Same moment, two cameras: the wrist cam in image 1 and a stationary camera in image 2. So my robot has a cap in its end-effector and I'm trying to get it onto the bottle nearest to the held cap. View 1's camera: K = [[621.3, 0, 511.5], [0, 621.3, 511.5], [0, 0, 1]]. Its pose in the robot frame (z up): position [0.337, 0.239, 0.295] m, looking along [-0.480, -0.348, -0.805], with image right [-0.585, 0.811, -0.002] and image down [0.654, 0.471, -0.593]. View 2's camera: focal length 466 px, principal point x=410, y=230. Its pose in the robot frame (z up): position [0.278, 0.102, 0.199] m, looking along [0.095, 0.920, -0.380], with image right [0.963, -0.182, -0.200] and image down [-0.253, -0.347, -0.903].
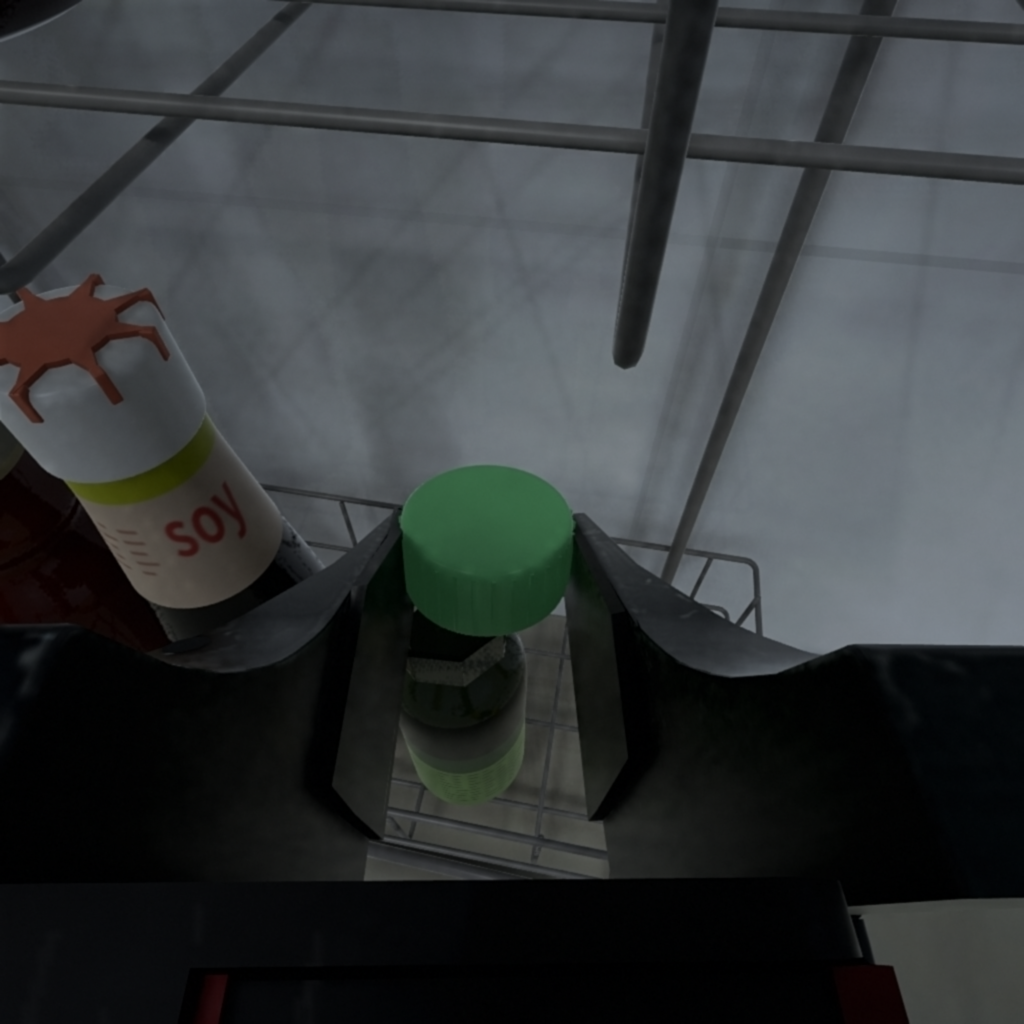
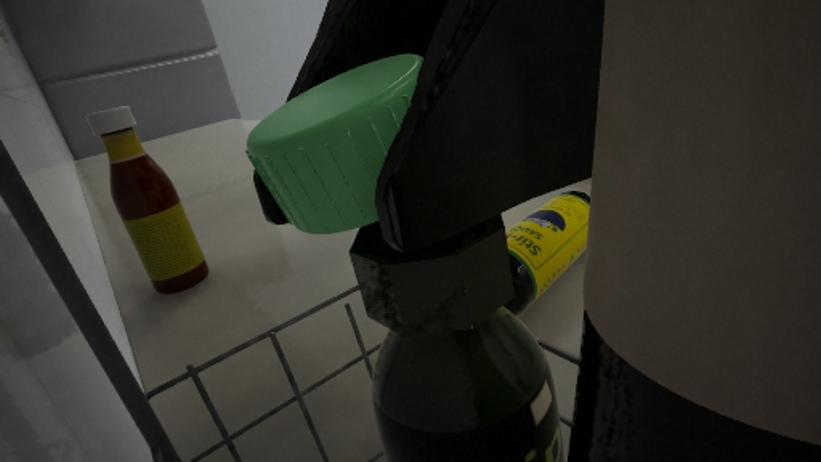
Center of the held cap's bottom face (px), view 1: x=486, y=573
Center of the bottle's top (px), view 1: x=446, y=601
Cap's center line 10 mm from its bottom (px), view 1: x=487, y=540
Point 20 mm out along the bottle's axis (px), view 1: x=438, y=556
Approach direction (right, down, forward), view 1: [0.00, 0.59, 0.81]
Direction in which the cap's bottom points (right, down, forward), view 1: [-0.03, 0.77, 0.64]
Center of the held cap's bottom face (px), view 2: x=373, y=178
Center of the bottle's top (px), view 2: x=425, y=225
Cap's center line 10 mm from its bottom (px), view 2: x=351, y=134
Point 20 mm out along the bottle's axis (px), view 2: x=404, y=124
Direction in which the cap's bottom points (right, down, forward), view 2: [0.38, 0.79, 0.49]
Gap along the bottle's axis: 0.98 cm
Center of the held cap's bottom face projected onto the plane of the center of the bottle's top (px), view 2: x=384, y=223
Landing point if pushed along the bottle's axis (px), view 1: x=488, y=594
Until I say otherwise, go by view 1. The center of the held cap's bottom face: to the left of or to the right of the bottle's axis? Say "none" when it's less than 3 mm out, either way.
Right
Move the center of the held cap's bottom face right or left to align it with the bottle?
Left
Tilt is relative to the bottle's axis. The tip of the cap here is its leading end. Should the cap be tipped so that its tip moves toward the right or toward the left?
Its tip should move toward the right.
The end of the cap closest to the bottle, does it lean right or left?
It leans left.
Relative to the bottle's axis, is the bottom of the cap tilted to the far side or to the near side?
Near side
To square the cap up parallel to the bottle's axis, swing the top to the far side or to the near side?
Near side
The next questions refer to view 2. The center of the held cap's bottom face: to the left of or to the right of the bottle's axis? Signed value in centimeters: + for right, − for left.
-0.79
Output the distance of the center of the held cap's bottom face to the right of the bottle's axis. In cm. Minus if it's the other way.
-0.79
